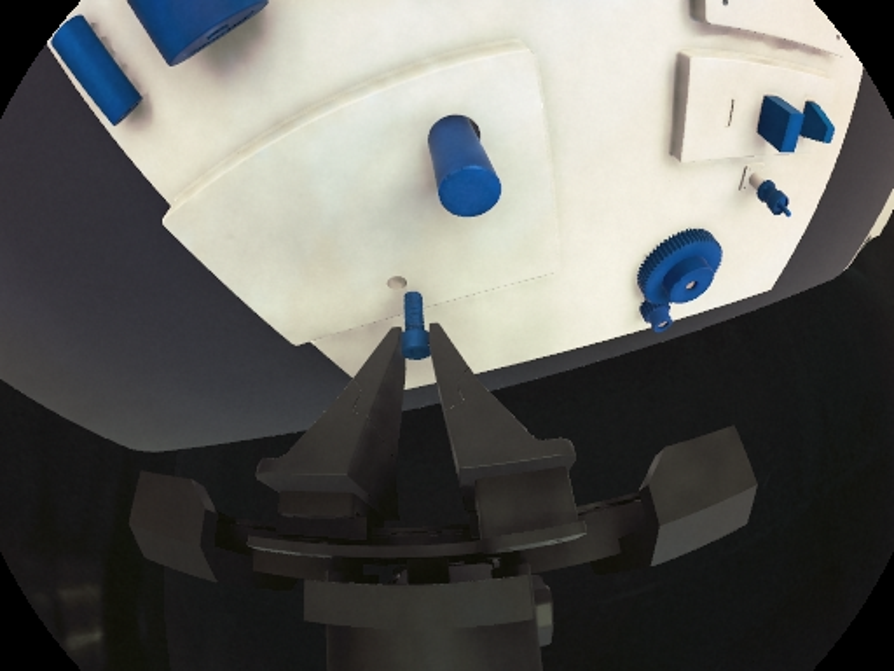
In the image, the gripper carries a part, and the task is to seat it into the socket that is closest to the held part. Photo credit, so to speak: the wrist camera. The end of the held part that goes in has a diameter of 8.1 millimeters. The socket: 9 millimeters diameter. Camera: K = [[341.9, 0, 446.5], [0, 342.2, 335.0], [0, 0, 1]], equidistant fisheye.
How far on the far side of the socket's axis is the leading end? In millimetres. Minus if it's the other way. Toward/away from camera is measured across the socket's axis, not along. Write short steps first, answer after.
Leading end at x=413, y=296, socket at x=396, y=283
Gap along the axis ≈ 10.3 mm
Pushed straight in, it lands at x=412, y=279
Its miss has a component of 3.7 px to the near side
Scale that way ≈ 1.49 px/mm
Offset = 3.7 / 1.49 = 2.5 mm
Answer: -2.5
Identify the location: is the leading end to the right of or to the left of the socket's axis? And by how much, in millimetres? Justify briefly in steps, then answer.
Leading end at x=413, y=296, socket at x=396, y=283
Gap along the axis ≈ 10.3 mm
Pushed straight in, it lands at x=412, y=279
Its miss has a component of 15.4 px right
Scale that way ≈ 2.19 px/mm
Offset = 15.4 / 2.19 = 7.0 mm
Answer: right, 7.0 mm
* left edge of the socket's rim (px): x=387, y=284
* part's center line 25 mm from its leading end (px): x=416, y=346
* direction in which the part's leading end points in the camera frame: [-0.11, -0.86, 0.50]
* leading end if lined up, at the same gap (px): x=397, y=300
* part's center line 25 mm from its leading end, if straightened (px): x=416, y=344
